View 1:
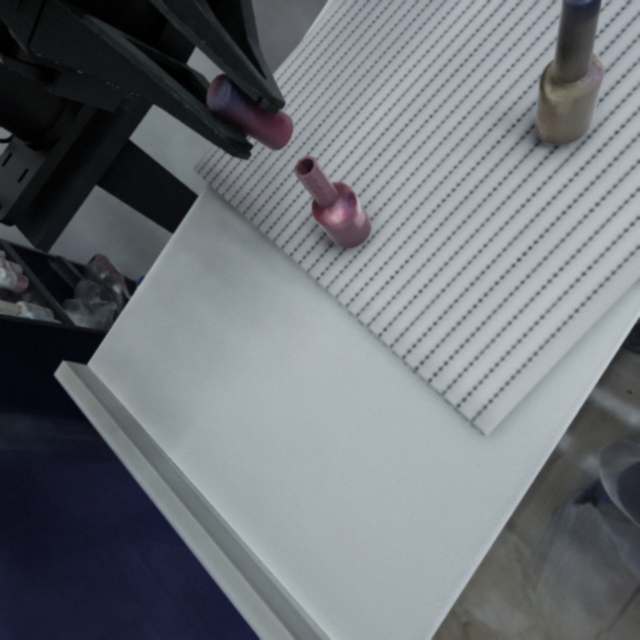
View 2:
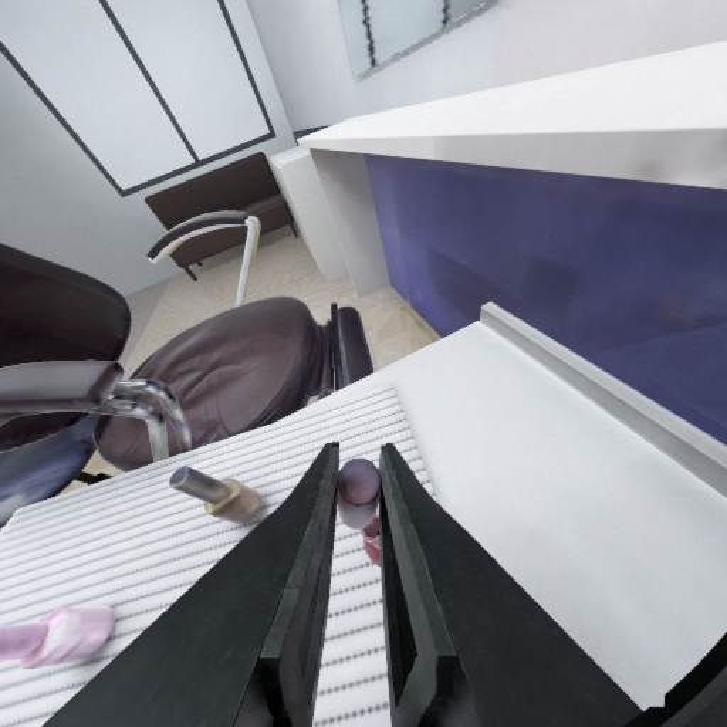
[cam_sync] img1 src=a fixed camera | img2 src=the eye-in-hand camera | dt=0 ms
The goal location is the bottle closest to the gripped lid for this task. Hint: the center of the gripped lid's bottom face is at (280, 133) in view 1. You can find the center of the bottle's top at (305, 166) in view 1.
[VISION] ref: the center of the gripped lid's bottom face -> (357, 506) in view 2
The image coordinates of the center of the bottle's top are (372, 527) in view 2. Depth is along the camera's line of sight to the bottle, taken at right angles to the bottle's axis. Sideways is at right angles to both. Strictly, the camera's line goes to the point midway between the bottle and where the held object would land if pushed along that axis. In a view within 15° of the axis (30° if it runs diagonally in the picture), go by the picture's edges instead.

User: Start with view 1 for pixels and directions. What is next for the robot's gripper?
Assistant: Swing the gripped lid's back end 17° right, pivoting on its leading end. Move the gripped lid 2.6 mm away from the camera. Then guide it straight on.
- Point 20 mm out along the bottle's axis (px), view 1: (286, 140)
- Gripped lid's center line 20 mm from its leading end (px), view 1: (245, 110)
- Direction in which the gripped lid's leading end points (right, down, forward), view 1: [0.62, 0.09, 0.78]
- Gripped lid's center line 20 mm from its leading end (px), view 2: (358, 492)
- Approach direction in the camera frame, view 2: [0.26, 0.66, 0.71]
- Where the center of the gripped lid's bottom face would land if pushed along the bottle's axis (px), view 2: (372, 520)
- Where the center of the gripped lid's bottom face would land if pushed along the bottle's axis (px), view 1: (307, 170)
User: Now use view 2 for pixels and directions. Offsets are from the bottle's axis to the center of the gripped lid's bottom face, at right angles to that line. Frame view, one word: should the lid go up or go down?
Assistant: down
